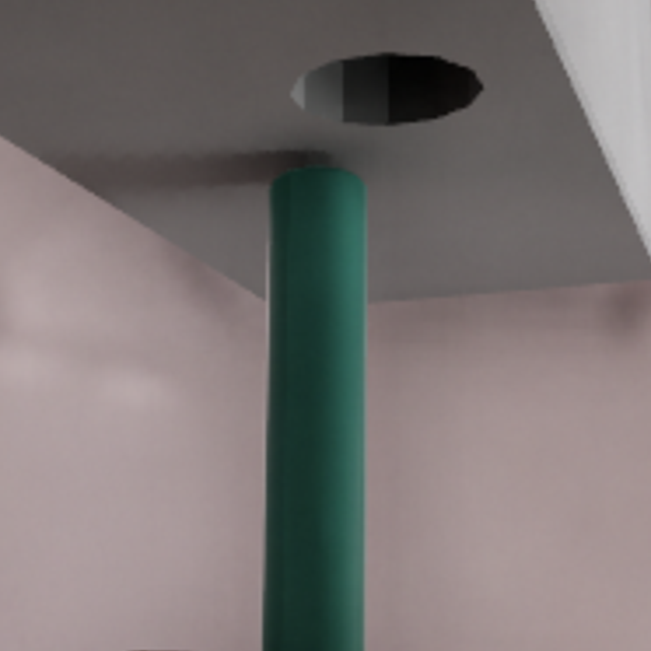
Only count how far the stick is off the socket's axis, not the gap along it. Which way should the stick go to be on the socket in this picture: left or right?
right

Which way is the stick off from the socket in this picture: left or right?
left

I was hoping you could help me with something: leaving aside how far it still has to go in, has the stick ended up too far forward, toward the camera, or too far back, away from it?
back

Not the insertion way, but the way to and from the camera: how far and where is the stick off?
9 mm too far from the camera

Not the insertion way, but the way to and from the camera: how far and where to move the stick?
9 mm closer to the camera

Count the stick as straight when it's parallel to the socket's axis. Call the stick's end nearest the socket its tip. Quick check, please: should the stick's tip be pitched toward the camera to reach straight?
Yes
